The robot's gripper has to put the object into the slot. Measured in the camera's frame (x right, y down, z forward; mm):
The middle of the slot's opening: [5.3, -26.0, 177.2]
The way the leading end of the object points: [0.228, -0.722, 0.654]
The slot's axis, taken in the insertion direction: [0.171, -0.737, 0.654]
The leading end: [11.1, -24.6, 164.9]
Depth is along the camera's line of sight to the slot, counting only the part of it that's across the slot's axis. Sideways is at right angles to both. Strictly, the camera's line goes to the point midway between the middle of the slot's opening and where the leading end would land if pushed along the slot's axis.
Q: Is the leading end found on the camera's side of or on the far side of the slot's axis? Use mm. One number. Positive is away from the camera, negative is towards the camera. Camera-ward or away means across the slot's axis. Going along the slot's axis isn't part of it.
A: -9.2
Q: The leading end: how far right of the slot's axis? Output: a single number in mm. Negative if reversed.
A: +6.2
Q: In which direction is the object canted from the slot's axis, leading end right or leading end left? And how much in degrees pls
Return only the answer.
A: Right, 3°
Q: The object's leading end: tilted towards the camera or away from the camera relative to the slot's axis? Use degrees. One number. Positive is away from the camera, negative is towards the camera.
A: 0
